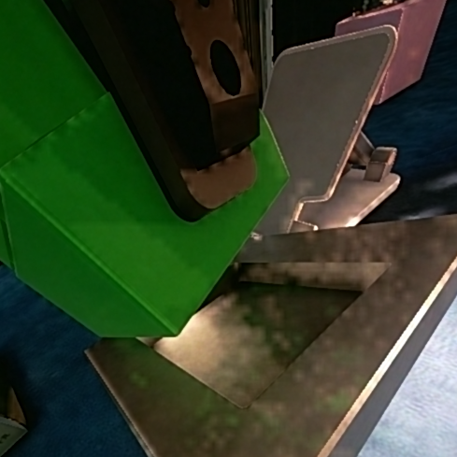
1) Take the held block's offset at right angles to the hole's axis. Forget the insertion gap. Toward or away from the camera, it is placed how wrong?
Too far away from the camera

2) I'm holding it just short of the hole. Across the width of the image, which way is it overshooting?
To the left.

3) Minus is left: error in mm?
-15.9 mm

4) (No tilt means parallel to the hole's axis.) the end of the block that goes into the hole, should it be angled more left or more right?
left

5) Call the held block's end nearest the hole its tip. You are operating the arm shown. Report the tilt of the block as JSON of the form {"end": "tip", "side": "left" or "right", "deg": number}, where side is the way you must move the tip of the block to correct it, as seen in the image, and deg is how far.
{"end": "tip", "side": "left", "deg": 17}
